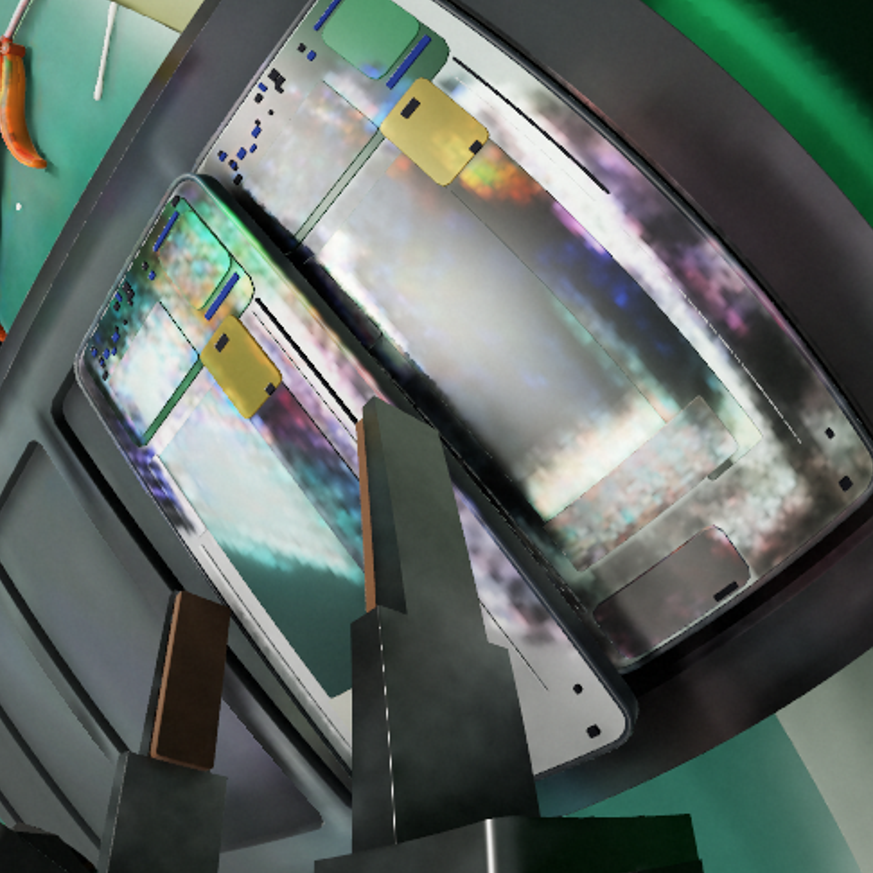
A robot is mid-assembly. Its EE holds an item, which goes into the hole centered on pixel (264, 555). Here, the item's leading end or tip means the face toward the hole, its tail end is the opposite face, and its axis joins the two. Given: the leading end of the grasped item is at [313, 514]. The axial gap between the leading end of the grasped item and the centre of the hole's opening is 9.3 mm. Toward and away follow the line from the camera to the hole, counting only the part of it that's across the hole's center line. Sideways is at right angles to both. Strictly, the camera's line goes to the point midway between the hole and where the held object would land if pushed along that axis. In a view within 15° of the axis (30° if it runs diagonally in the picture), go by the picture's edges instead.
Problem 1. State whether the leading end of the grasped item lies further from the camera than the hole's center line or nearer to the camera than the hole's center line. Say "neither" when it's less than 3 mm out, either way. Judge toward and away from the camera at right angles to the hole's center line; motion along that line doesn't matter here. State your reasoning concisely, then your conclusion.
Leading end at [313, 514], hole at [264, 555]
Gap along the axis ≈ 9.3 mm
Pushed straight in, it lands at [331, 502]
Its miss has a component of 84.8 px nearer to the camera
Scale that way ≈ 2.96 px/mm
Offset = 84.8 / 2.96 = 28.6 mm
So: nearer

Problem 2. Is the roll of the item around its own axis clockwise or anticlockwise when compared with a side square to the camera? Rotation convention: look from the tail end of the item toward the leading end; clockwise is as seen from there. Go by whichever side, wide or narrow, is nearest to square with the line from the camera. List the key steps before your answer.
Across its leading end, its midline runs from [137, 274] to [513, 776]
Square to the camera, that would run from [160, 240] to [469, 788]
So it's rolled about 10° anticlockwise
So: anticlockwise

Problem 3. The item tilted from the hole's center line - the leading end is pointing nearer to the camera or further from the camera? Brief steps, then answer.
Leading end at [313, 514]
10 mm back along its center line: [289, 528]
If it were straight, that would be at [292, 529]
The difference has a component of 2.4 px further from the camera
At about 3.41 px/mm, that's 2.4 / 3.41 = 0.7 mm
Its tail end leans asin(0.7 / 10) = 4° that way, so its leading end points nearer to the camera
So: nearer
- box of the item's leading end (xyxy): [85, 162, 652, 813]
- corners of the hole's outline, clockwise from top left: [158, 228], [576, 728], [356, 817], [46, 411]
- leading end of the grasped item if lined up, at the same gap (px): [245, 567]
